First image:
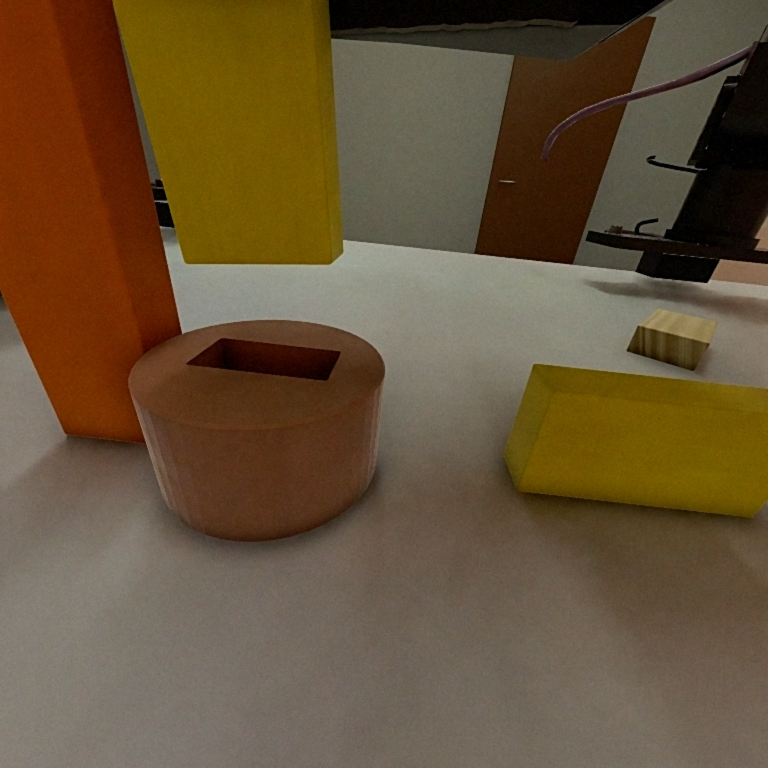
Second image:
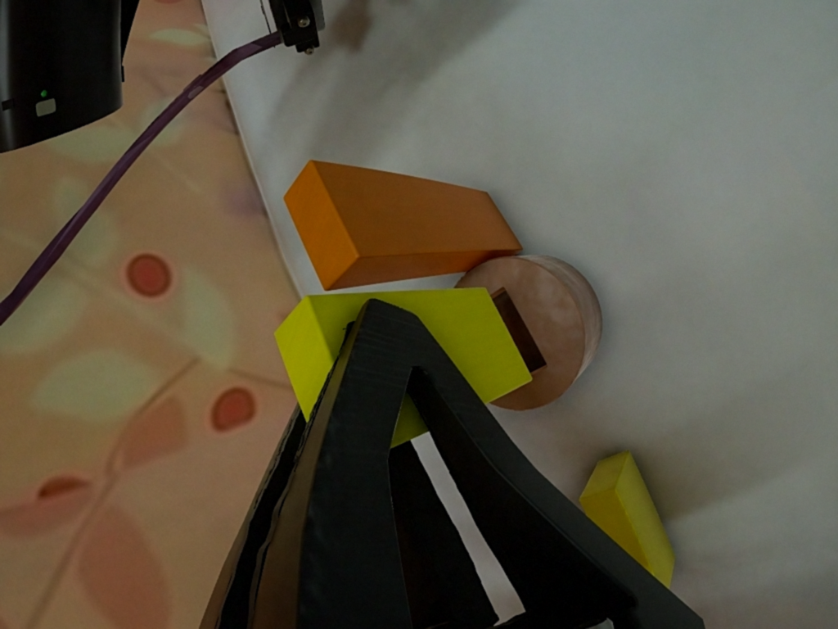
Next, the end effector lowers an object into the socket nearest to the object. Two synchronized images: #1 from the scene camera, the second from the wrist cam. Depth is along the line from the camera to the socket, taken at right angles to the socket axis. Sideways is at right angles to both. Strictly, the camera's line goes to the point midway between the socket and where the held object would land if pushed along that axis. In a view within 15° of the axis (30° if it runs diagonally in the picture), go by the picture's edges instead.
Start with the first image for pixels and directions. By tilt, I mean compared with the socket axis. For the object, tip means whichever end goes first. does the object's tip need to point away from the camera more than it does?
yes
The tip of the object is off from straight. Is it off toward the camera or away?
toward
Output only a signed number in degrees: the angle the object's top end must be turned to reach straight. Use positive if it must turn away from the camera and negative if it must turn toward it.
-1.8
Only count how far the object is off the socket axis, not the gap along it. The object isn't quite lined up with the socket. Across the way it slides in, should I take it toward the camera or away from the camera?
toward
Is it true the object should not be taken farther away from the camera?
Yes
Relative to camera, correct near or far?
Near
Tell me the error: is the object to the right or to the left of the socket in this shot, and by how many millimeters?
To the right, 2 millimeters
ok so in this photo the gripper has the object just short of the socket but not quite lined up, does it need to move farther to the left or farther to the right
farther to the left
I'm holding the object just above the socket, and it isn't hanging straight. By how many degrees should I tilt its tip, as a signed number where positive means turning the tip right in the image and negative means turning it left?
-5.1°
